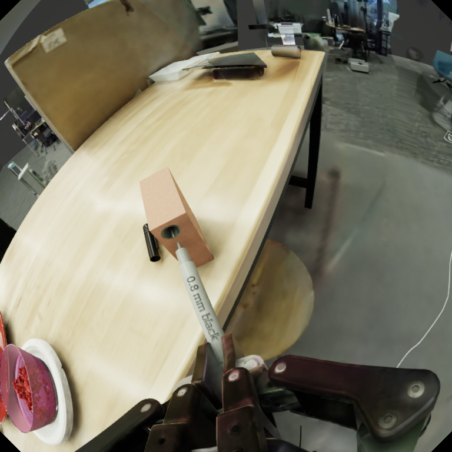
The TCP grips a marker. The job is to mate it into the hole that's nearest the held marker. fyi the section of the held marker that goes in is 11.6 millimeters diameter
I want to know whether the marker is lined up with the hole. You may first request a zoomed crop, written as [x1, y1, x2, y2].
[120, 200, 220, 300]
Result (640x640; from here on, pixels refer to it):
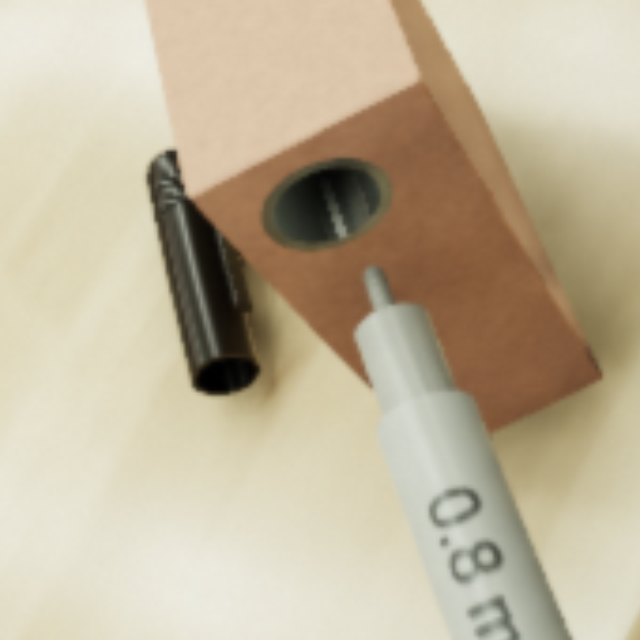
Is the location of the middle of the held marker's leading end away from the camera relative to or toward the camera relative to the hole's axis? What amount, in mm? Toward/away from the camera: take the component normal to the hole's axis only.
9.4 mm away
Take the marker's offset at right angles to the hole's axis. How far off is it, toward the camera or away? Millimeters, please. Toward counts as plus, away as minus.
-9.4 mm
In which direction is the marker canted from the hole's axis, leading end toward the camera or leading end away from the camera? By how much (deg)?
4 degrees toward
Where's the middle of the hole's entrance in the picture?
[327, 206]
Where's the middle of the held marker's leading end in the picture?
[371, 267]
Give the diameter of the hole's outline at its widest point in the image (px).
111
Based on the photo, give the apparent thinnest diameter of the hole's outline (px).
71
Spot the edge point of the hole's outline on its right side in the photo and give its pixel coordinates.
[380, 188]
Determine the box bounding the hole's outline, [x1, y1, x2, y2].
[273, 167, 380, 243]
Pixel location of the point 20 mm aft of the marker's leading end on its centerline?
[423, 413]
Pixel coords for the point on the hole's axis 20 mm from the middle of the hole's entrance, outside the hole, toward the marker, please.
[375, 347]
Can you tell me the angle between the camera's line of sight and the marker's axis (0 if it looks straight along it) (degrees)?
58
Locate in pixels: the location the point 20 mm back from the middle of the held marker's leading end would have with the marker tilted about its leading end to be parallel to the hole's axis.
[421, 407]
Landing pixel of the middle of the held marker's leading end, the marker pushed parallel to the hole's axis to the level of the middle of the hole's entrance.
[363, 246]
